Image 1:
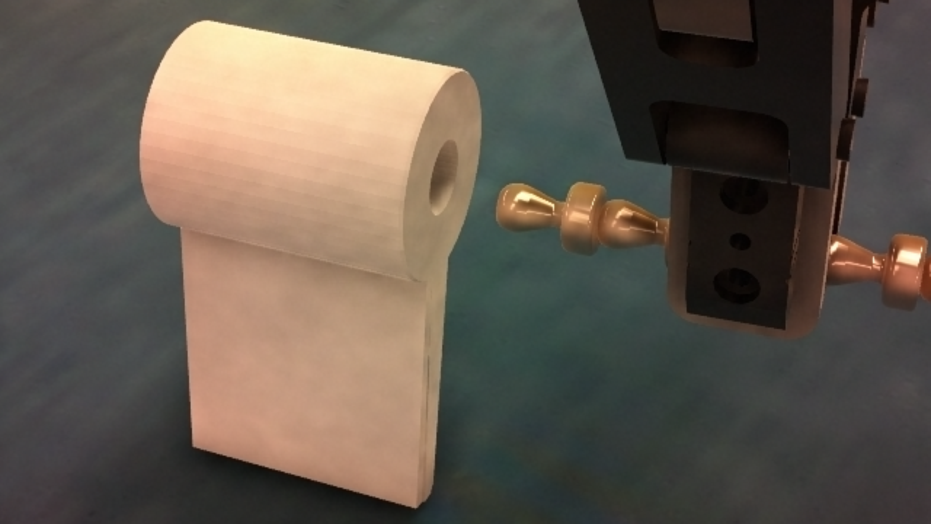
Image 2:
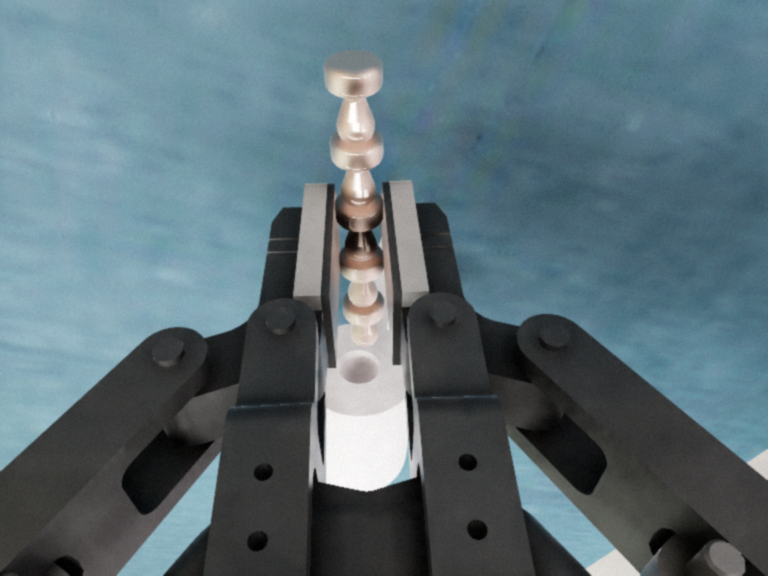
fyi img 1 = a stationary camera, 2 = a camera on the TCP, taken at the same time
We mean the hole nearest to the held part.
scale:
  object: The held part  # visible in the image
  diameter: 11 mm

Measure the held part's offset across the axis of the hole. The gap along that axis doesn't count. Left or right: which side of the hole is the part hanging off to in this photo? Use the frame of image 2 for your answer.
right

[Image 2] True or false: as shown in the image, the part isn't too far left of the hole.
True

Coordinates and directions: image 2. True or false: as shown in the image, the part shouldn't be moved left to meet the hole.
False

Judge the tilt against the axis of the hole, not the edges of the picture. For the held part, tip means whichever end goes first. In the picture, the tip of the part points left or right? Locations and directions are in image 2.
right

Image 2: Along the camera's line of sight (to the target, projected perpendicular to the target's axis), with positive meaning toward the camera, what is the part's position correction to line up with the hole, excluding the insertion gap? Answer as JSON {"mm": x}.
{"mm": 2.0}
